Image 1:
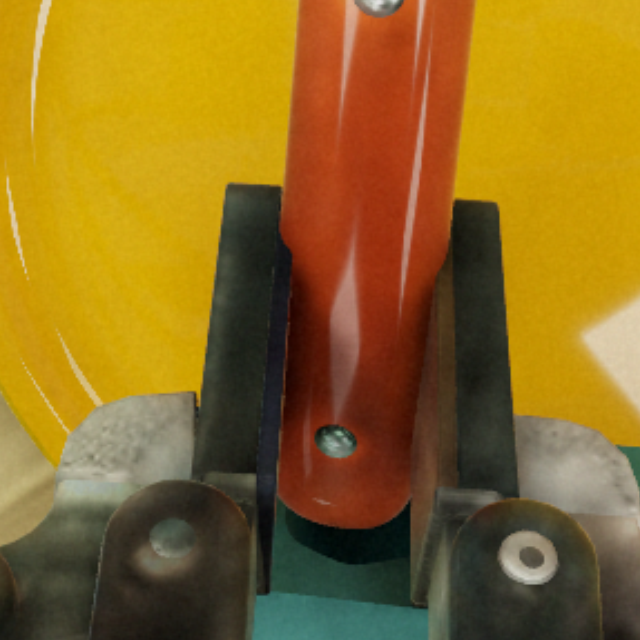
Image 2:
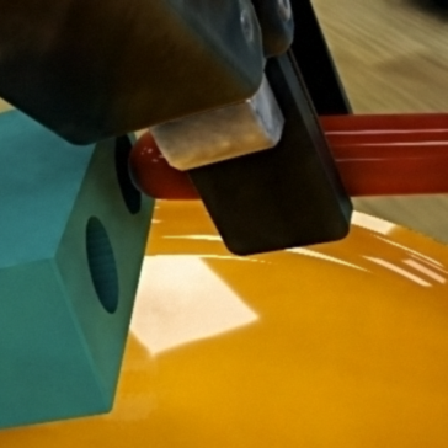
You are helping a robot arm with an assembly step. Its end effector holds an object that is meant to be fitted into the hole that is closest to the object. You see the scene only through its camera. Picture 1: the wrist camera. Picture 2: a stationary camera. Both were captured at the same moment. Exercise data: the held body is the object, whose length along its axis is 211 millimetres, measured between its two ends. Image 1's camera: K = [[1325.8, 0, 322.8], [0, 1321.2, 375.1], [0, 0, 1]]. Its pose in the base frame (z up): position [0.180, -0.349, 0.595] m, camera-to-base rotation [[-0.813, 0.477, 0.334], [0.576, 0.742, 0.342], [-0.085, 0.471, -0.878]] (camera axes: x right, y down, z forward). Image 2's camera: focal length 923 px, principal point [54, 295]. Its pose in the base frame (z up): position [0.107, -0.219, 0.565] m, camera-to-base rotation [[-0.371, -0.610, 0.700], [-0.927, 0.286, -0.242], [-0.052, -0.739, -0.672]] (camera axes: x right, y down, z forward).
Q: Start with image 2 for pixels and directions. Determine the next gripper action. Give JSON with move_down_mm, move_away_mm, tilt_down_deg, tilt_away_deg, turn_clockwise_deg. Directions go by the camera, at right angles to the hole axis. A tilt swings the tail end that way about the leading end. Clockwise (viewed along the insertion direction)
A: {"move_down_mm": 1.8, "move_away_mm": -2.4, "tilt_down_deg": -11, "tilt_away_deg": 5, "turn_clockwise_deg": 0}

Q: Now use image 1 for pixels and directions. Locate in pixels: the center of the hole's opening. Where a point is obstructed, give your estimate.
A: [364, 510]

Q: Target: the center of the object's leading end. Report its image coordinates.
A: [338, 511]

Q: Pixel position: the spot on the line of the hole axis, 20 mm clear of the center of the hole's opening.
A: [343, 395]

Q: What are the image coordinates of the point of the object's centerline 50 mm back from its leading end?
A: [371, 136]

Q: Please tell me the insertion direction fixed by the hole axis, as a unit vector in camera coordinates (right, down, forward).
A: [0.13, 0.69, 0.71]

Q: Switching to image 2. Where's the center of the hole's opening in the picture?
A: [128, 172]

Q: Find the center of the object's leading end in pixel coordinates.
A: [131, 162]

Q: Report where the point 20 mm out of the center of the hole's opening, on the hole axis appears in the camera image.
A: [234, 147]

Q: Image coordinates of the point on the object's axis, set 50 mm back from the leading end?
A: [415, 152]

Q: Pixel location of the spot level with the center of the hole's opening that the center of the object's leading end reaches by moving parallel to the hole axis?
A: [129, 162]

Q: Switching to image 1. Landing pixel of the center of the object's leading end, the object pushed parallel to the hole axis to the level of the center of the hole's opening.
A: [339, 513]
